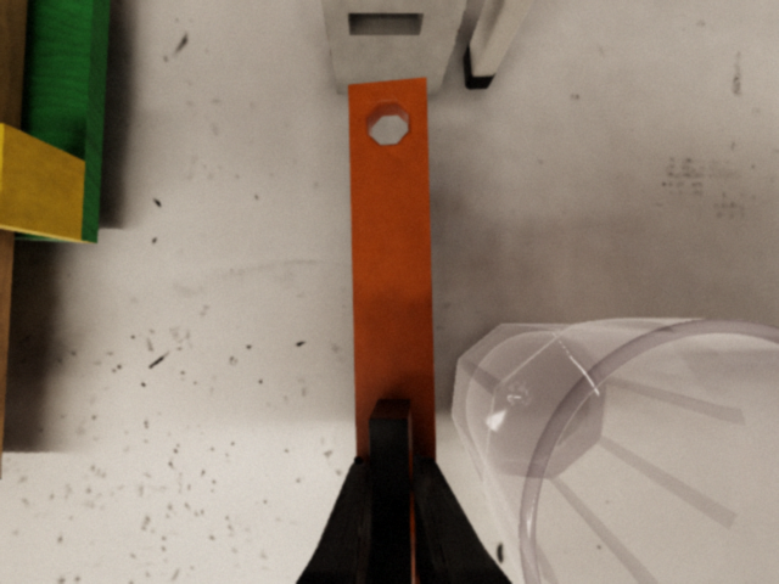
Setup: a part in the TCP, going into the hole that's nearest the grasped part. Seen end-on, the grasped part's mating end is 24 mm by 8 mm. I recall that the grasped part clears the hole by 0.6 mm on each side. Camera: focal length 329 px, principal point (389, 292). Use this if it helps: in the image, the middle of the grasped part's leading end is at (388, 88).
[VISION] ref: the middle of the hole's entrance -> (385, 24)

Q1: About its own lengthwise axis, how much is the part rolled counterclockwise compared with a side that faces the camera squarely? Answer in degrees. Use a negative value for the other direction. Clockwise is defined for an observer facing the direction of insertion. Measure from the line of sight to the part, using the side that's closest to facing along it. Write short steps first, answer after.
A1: Across its leading end, its midline runs from (350, 92) to (426, 84)
Square to the camera, that would run from (350, 89) to (426, 87)
So it's rolled about 6° counterclockwise
So: 6
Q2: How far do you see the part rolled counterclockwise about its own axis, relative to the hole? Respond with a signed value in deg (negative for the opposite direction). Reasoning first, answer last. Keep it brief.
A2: Across its leading end, its midline runs from (350, 92) to (426, 84)
Matched to the hole, that would run from (349, 88) to (426, 88)
So it's rolled about 9° counterclockwise
So: 9
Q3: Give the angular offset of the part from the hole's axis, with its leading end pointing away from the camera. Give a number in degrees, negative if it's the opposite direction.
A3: 0
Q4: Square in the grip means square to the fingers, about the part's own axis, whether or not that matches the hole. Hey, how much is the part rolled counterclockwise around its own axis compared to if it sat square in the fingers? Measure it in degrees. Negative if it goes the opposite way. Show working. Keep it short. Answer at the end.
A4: Across its leading end, its midline runs from (350, 92) to (426, 84)
Square in the fingers, that would run from (349, 88) to (426, 88)
So it's rolled about 8° counterclockwise
So: 8
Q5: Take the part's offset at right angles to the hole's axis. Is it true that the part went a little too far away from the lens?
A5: No
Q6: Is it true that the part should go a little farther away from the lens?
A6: Yes
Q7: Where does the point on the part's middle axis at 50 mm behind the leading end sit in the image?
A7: (391, 247)
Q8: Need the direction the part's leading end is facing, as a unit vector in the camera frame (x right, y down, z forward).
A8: [-0.02, -1.00, 0.01]
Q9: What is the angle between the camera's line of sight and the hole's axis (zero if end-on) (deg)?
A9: 50°
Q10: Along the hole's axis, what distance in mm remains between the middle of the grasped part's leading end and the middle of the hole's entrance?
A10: 28.2 mm
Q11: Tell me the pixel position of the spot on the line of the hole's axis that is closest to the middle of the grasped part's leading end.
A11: (388, 105)
